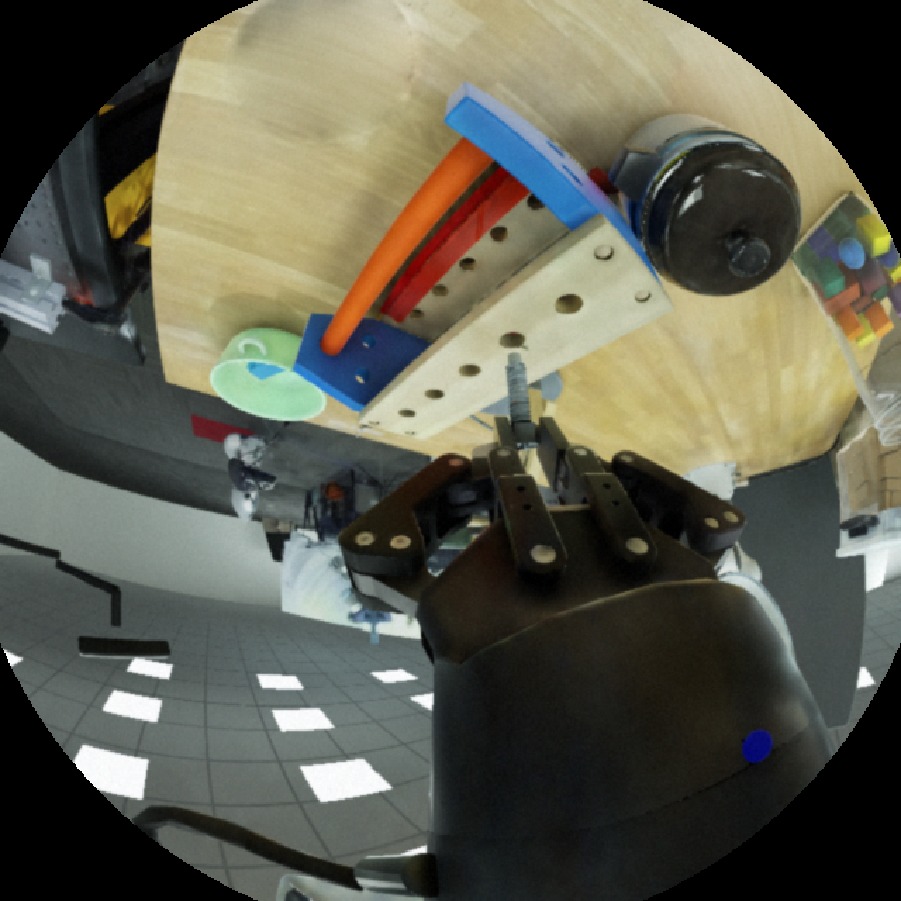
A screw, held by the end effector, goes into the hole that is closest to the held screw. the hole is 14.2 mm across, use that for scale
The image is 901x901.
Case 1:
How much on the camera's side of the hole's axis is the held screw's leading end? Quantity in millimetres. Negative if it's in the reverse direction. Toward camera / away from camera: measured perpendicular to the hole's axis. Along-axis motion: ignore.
0
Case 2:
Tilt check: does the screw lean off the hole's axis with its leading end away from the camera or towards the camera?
Towards
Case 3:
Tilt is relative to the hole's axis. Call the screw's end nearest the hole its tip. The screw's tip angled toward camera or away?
toward
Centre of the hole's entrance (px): (512,340)
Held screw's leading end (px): (514,354)
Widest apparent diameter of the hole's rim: 25 px
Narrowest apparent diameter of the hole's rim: 16 px
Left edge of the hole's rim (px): (499,341)
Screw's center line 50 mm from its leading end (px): (522,444)
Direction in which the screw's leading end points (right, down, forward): [-0.03, -0.98, 0.20]
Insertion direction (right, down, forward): [0.03, -0.94, 0.34]
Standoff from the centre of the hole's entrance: 10 mm
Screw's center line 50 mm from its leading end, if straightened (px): (520,439)
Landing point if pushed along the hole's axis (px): (512,340)
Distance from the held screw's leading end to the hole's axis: 0 mm
